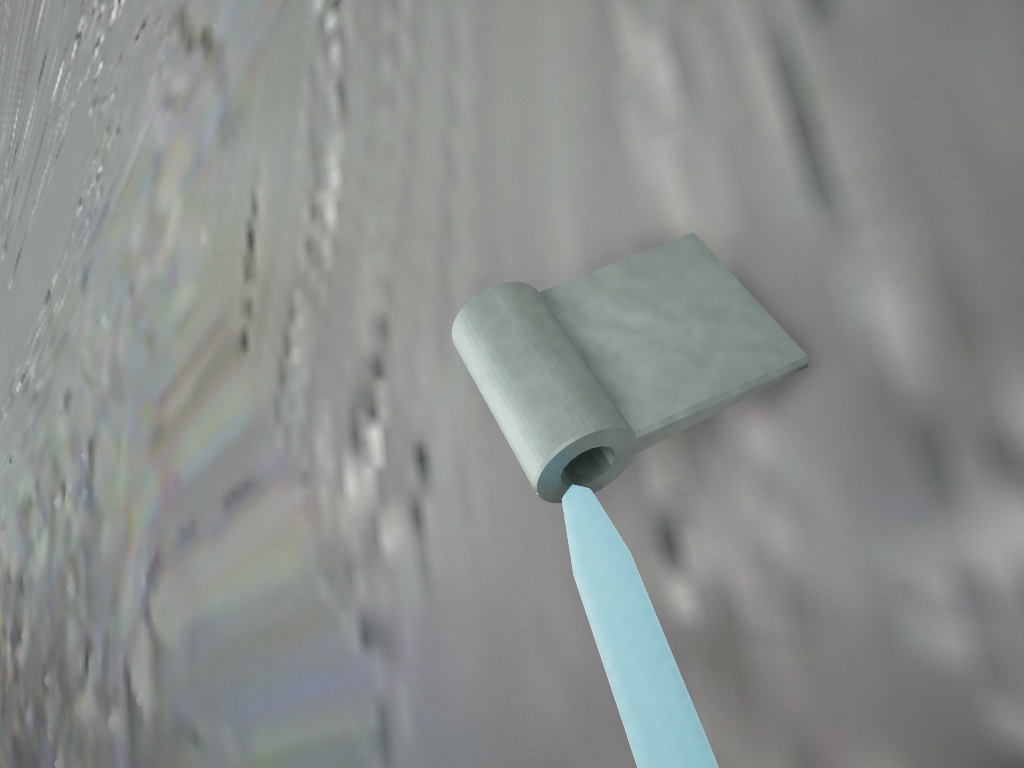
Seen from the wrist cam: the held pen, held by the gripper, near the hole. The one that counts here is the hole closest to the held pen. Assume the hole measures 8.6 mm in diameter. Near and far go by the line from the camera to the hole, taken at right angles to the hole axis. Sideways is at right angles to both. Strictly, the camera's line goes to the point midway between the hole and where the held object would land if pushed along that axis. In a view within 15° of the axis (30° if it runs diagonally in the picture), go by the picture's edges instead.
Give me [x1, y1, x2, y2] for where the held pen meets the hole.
[470, 390, 750, 670]
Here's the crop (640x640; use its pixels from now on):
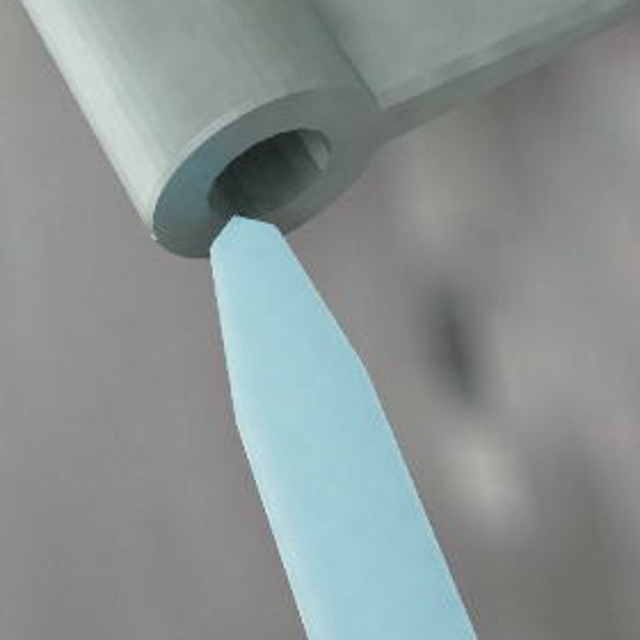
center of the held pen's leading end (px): (234, 215)
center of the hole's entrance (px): (269, 175)
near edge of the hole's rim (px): (252, 145)
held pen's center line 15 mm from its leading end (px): (313, 428)
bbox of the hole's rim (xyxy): [206, 129, 331, 221]
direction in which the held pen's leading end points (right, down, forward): [-0.25, -0.73, 0.63]
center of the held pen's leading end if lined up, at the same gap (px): (278, 189)
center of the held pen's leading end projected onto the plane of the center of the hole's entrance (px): (225, 201)
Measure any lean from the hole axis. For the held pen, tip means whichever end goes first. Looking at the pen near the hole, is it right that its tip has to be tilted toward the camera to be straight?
Yes
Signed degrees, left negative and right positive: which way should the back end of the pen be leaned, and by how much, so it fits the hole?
+9°
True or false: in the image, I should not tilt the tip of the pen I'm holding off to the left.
False
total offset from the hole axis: 3 mm
